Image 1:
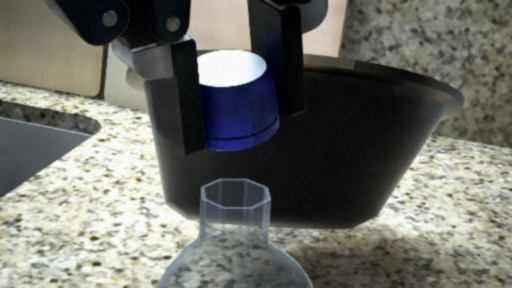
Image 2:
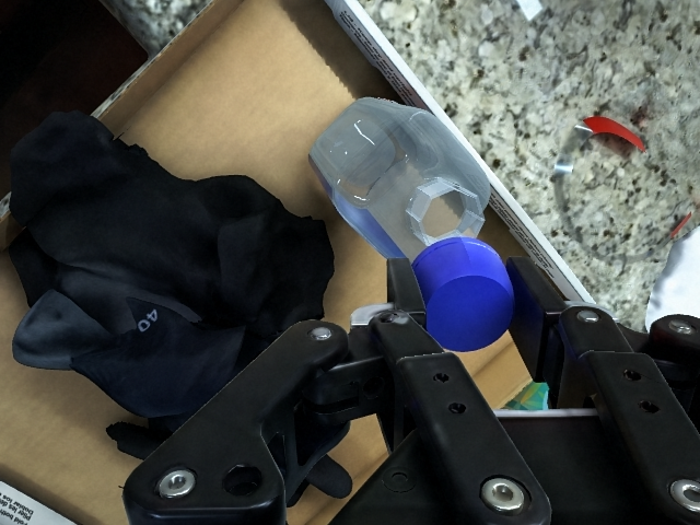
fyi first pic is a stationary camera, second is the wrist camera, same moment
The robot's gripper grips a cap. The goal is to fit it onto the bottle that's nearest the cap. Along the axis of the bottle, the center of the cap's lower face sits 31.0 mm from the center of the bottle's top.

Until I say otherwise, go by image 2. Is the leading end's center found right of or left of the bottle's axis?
left

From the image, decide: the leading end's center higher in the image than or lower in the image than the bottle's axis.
lower

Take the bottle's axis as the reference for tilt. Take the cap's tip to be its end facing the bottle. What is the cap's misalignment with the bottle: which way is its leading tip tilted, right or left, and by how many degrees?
Right, 9 degrees

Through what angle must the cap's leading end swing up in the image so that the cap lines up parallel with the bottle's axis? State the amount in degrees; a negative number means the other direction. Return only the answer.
-5

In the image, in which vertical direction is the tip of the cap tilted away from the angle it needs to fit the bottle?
Up
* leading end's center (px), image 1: (230, 126)
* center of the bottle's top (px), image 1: (235, 193)
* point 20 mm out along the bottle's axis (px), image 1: (237, 140)
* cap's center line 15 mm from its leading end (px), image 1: (228, 85)
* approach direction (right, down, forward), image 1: [-0.05, 0.92, 0.38]
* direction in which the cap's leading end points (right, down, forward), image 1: [0.04, 0.85, 0.53]
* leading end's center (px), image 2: (454, 281)
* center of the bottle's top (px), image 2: (451, 220)
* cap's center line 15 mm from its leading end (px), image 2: (464, 303)
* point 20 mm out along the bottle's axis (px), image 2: (472, 234)
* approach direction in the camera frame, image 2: [-0.17, -0.32, 0.93]
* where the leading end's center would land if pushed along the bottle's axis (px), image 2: (425, 252)
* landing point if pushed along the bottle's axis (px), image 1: (227, 212)

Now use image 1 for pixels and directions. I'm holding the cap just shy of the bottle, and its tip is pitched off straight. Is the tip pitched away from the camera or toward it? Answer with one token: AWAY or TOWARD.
AWAY

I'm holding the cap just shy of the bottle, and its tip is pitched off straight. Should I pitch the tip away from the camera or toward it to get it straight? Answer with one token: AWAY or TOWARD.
TOWARD
